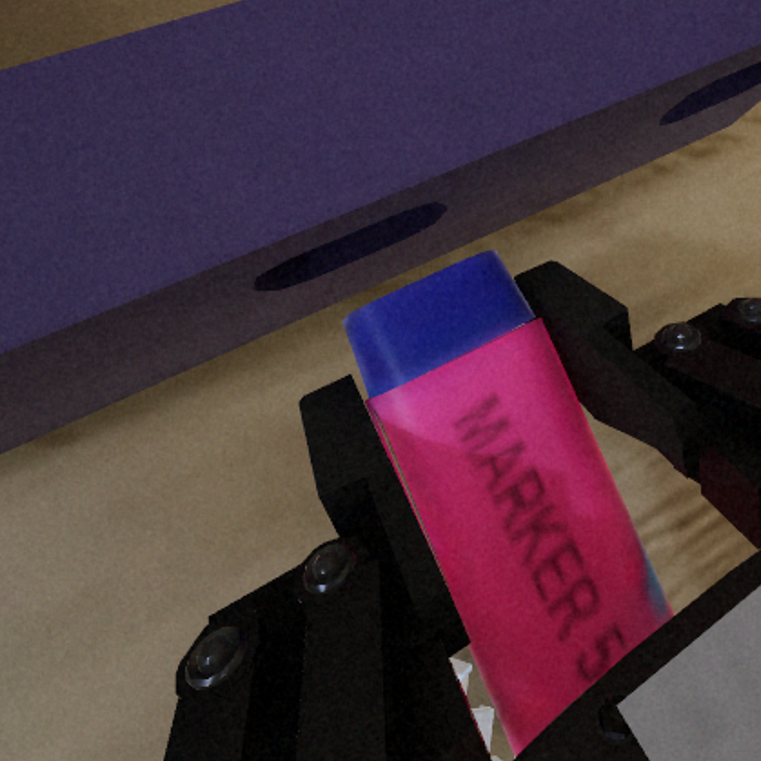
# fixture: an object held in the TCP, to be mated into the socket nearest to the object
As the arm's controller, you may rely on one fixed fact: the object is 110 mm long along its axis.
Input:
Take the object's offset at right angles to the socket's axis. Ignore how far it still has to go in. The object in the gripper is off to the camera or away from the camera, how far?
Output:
To the camera, 5 mm.

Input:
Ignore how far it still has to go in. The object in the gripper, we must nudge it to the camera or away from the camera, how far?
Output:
Away from the camera, 5 mm.

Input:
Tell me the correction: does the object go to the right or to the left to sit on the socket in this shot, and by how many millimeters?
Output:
To the left, 6 millimeters

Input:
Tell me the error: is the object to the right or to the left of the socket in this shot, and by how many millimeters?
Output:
To the right, 6 millimeters

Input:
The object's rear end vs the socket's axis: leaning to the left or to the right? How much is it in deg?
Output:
0°

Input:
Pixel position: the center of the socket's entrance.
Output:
(355, 247)

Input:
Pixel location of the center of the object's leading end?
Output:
(422, 285)

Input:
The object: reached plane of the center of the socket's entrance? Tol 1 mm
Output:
no

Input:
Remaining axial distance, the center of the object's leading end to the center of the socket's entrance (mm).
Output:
10 mm

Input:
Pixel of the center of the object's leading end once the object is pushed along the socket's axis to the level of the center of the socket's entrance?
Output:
(392, 222)

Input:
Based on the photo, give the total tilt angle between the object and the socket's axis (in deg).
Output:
0°
